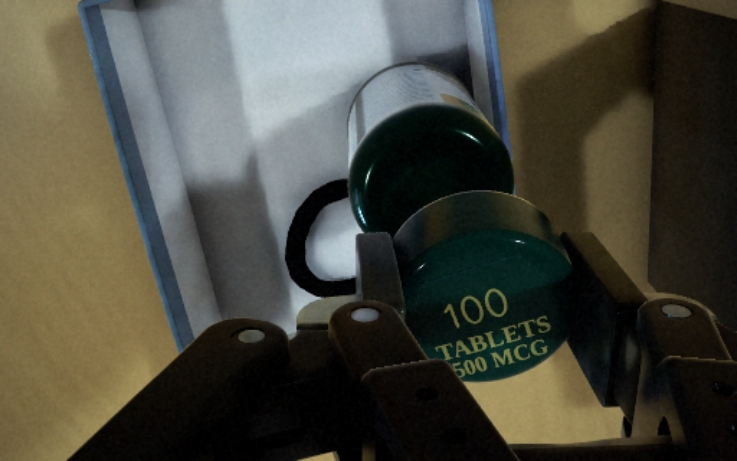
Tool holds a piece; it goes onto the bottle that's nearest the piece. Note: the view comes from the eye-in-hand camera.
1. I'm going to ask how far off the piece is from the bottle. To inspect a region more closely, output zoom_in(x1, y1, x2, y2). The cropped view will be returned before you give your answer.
zoom_in(340, 50, 670, 380)
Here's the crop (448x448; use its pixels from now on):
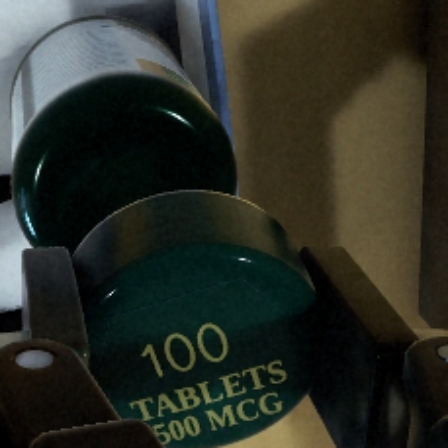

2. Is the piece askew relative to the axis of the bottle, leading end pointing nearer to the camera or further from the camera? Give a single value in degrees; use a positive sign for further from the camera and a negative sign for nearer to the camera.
-11

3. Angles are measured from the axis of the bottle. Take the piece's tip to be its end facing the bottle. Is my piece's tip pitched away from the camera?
No.

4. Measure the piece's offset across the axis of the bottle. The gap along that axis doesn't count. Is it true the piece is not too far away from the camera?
Yes

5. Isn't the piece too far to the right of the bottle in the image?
Yes

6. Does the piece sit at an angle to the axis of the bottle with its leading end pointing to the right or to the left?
right
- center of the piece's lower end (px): [181, 291]
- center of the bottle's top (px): [138, 228]
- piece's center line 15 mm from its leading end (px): [195, 349]
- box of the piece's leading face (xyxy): [61, 188, 301, 383]
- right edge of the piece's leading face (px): [299, 257]
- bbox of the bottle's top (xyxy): [61, 154, 215, 299]
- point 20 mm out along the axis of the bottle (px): [150, 268]
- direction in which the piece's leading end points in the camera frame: [-0.03, -0.55, 0.84]
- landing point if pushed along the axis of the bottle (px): [151, 210]
